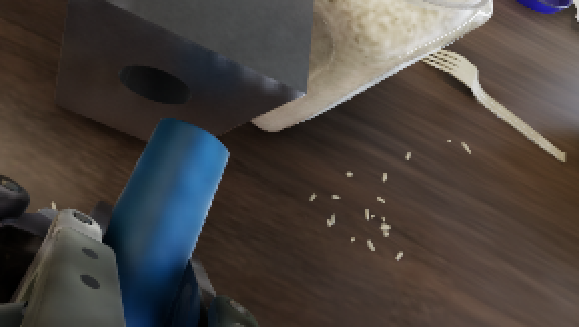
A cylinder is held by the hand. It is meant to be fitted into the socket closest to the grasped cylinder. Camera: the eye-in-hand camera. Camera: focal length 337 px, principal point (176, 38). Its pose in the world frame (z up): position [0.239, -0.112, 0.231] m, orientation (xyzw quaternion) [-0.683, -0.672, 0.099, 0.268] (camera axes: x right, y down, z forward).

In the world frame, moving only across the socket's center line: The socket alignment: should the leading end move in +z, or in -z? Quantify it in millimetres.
0.0 mm

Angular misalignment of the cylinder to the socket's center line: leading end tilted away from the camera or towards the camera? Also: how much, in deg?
towards, 1°

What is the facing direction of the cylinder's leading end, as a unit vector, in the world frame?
[-0.86, 0.51, 0.04]

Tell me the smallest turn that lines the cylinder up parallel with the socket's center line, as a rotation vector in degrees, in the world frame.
[-1, -2, 9]

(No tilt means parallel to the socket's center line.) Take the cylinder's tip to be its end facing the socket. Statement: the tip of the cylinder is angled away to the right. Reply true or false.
true

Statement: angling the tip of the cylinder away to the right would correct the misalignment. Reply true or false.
false

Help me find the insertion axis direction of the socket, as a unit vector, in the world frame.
[-0.93, 0.36, 0.00]

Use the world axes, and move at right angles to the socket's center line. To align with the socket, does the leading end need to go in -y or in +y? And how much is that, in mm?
-y, 20.1 mm

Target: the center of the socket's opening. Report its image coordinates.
(154, 86)

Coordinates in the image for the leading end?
(193, 138)

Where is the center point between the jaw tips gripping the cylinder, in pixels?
(135, 255)

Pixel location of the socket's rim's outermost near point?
(157, 68)

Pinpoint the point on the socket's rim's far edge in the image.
(152, 101)

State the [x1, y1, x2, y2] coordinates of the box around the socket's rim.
[118, 65, 191, 104]

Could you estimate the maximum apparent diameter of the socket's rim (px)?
77 px

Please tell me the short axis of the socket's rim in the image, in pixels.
32 px

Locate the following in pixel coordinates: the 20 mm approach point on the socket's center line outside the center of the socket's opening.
(138, 131)

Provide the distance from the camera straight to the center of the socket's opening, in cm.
14.3 cm

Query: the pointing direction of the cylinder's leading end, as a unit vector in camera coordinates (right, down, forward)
[0.44, -0.74, 0.51]

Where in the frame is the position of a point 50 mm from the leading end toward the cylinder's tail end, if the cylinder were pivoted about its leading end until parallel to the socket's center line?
(154, 288)

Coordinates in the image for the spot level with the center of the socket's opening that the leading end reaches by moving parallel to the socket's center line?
(202, 104)

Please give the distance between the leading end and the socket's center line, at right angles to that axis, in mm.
21.6 mm
